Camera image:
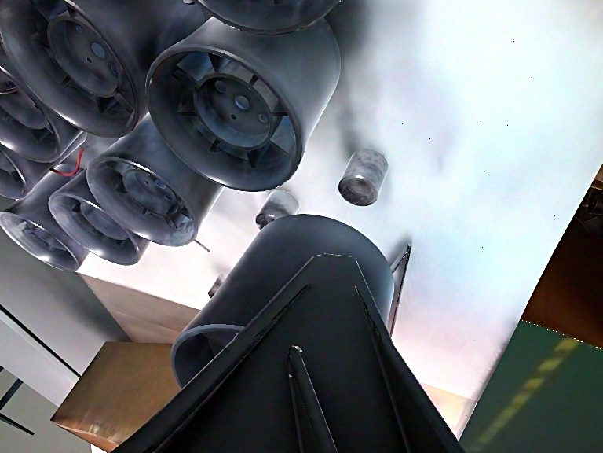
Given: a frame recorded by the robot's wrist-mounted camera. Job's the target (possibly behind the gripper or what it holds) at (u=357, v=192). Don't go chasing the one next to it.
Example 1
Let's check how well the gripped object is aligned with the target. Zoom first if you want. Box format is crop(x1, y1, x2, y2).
crop(220, 90, 530, 400)
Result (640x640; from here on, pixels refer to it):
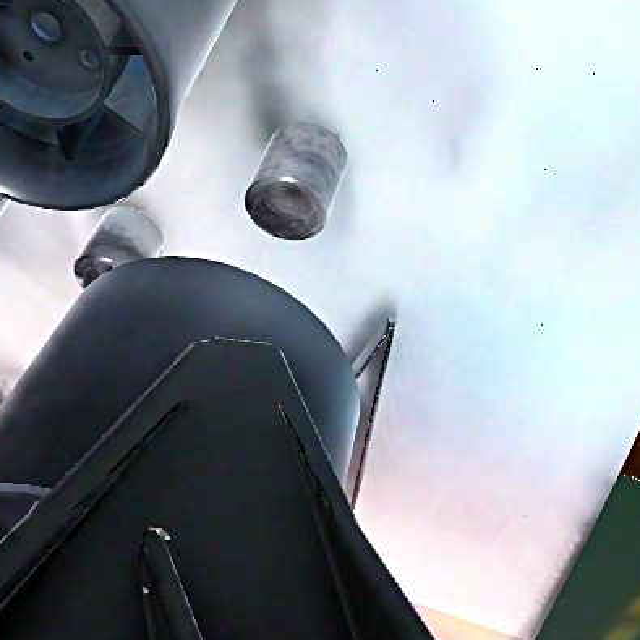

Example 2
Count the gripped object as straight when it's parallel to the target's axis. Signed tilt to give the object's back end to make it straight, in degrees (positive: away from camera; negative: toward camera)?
+11°

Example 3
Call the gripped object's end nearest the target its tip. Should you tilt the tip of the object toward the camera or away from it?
toward

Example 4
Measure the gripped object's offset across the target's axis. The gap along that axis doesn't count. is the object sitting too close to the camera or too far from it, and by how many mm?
too close to the camera, 4.7 mm

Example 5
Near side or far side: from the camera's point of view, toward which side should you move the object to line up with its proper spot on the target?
Far side

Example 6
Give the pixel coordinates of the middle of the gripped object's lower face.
(205, 382)

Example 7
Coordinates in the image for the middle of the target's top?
(283, 211)

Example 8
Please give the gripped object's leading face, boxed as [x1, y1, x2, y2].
[66, 255, 360, 488]

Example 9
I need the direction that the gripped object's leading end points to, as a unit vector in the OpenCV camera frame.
[0.32, -0.58, 0.75]

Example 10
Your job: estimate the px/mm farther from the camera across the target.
3.4

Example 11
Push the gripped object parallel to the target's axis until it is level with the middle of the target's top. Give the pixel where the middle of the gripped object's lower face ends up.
(285, 194)
